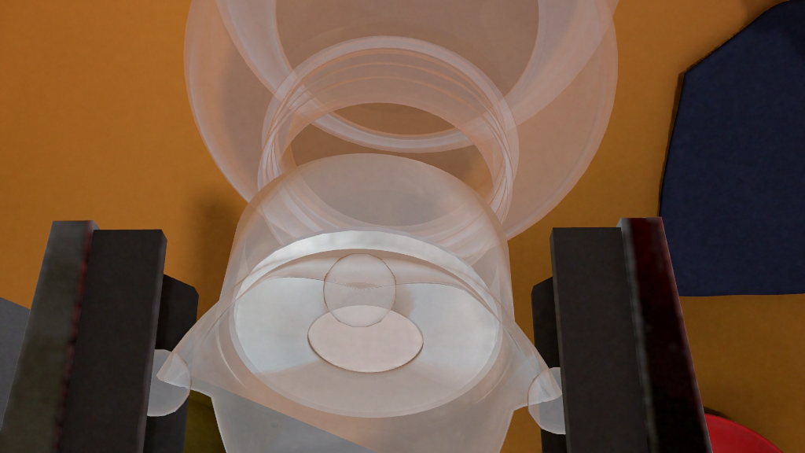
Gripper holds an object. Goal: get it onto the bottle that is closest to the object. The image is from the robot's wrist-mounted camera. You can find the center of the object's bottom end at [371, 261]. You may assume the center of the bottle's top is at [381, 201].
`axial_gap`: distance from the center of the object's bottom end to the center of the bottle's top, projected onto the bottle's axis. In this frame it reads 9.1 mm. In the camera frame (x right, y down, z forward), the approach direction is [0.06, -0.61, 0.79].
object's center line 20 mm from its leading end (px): [363, 373]
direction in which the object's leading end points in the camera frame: [0.03, -0.67, 0.74]
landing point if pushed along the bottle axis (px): [376, 222]
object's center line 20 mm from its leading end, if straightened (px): [357, 363]
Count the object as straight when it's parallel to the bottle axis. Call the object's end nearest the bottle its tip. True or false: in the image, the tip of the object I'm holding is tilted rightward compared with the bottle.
False
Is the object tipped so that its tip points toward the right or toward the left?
Its tip points toward the left.
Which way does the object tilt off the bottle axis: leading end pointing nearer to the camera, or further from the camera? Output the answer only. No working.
nearer
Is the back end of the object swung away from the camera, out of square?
Yes
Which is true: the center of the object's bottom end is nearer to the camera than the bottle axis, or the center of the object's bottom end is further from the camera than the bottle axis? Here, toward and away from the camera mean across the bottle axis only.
further
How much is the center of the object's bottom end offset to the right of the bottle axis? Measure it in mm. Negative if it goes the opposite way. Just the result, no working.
0
